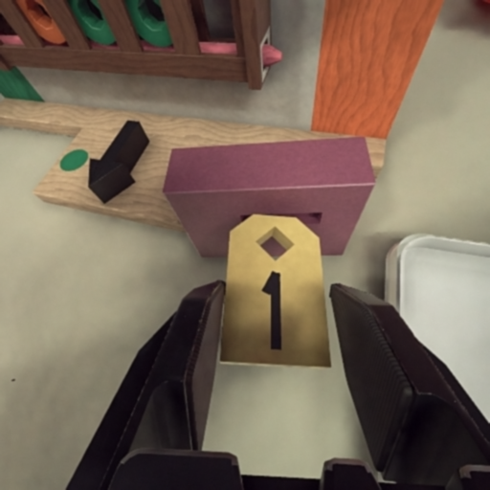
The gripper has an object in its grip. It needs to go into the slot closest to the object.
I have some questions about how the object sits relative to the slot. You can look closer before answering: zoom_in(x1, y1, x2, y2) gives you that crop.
zoom_in(180, 140, 430, 390)
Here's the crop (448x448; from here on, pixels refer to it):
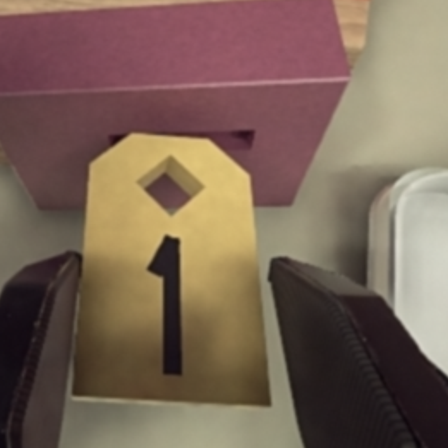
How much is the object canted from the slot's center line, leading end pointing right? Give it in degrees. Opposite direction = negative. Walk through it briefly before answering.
Leading end at (167, 144)
50 mm back along its center line: (168, 363)
If it were straight, that would be at (170, 364)
The difference has a component of 1.7 px left
At about 5.26 px/mm, that's 1.7 / 5.26 = 0.3 mm
Its rear end leans asin(0.3 / 50) = 0° that way
So: 0
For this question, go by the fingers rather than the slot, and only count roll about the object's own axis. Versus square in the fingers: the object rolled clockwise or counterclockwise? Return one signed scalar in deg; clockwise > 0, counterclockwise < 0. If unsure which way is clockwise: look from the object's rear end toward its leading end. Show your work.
Across its leading end, its midline runs from (123, 141) to (211, 148)
Square in the fingers, that would run from (123, 143) to (211, 145)
So it's rolled about 5° clockwise
So: 5
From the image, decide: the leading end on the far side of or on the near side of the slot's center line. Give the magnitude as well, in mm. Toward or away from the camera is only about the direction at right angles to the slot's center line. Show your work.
Leading end at (167, 144), slot at (180, 142)
Gap along the axis ≈ 7.4 mm
Pushed straight in, it lands at (167, 119)
Its miss has a component of 23.6 px to the near side
Scale that way ≈ 2.22 px/mm
Offset = 23.6 / 2.22 = 10.6 mm
So: near side, 10.6 mm
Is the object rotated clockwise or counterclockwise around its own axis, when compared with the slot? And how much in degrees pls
clockwise, 11 deg
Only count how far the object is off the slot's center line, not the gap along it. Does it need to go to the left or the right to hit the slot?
right
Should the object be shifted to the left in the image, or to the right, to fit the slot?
It should be shifted to the right.
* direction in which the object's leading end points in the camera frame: [0.04, -0.88, 0.47]
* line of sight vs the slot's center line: 57 deg
